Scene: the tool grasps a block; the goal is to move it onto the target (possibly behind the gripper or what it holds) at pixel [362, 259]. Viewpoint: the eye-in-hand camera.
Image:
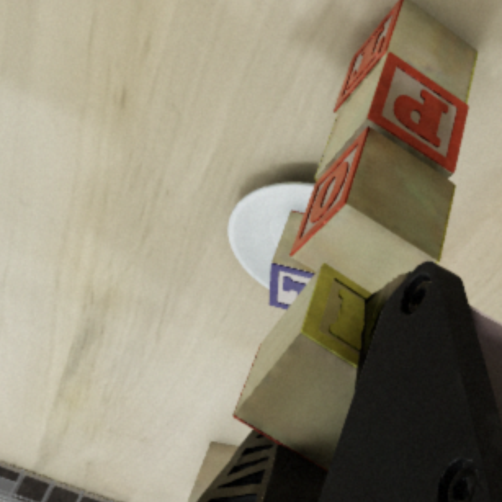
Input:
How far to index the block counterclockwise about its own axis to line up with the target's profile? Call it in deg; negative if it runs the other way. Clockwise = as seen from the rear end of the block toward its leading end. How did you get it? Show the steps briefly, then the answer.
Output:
Across its leading end, its midline runs from (290, 304) to (386, 365)
Matched to the target, that would run from (291, 302) to (385, 366)
So it's rolled about 2° counterclockwise
=> -2
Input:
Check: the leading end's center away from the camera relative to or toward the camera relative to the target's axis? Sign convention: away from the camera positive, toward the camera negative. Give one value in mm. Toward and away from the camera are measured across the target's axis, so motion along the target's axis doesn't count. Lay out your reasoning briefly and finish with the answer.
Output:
Leading end at (339, 335), target at (362, 259)
Gap along the axis ≈ 25.3 mm
Pushed straight on, it lands at (361, 259)
Its miss has a component of 0.2 px away from the camera
Scale that way ≈ 2.4 px/mm
Offset = 0.2 / 2.4 = 0.1 mm
=> 0.1
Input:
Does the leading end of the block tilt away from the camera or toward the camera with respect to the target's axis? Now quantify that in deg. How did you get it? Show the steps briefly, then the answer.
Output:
If it were straight, the block would be seen about 56° from end-on
It's seen about 35° from end-on
Its rear end leans 56 - 35 = 21° toward the camera, so its leading end points away from the camera
=> Away, 21°
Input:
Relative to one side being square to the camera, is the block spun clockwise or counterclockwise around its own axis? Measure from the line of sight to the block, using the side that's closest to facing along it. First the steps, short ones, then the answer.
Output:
Across its leading end, its midline runs from (290, 304) to (386, 365)
Square to the camera, that would run from (282, 321) to (396, 349)
So it's rolled about 22° clockwise
=> Clockwise
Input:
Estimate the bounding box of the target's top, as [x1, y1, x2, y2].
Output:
[288, 201, 440, 308]
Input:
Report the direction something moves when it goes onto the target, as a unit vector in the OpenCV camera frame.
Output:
[0.25, -0.80, 0.54]
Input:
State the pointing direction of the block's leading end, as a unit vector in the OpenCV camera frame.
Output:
[0.16, -0.56, 0.81]
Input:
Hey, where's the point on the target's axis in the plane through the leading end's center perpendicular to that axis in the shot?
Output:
(340, 335)
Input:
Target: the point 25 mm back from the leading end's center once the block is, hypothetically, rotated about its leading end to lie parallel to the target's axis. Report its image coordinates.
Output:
(314, 422)
